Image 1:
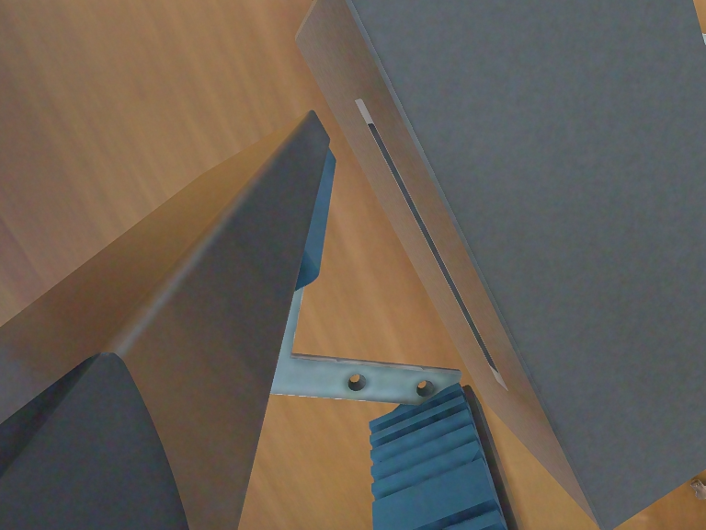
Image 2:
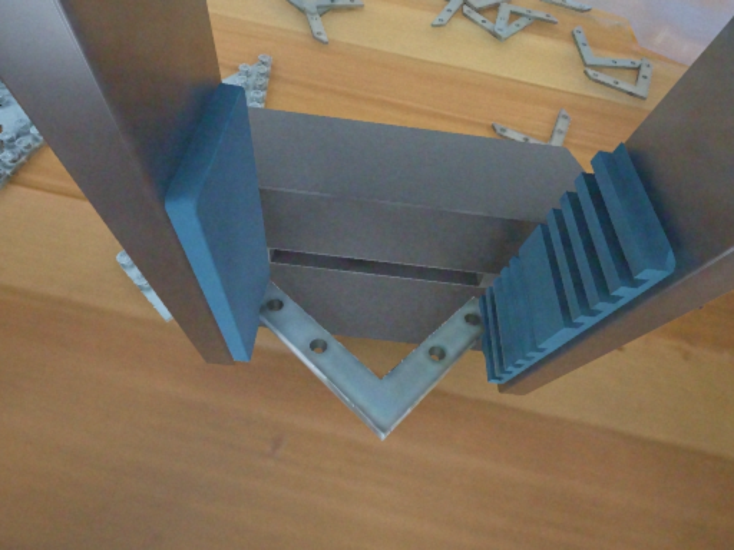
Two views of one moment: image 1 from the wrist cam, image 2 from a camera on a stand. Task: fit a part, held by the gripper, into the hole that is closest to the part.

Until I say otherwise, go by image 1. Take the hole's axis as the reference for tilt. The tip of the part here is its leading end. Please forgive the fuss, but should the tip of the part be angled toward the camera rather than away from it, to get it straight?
No

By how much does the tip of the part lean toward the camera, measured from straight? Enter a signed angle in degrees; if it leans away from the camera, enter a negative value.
2°

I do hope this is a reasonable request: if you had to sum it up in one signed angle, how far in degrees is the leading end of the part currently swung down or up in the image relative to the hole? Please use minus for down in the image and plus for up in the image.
+4°
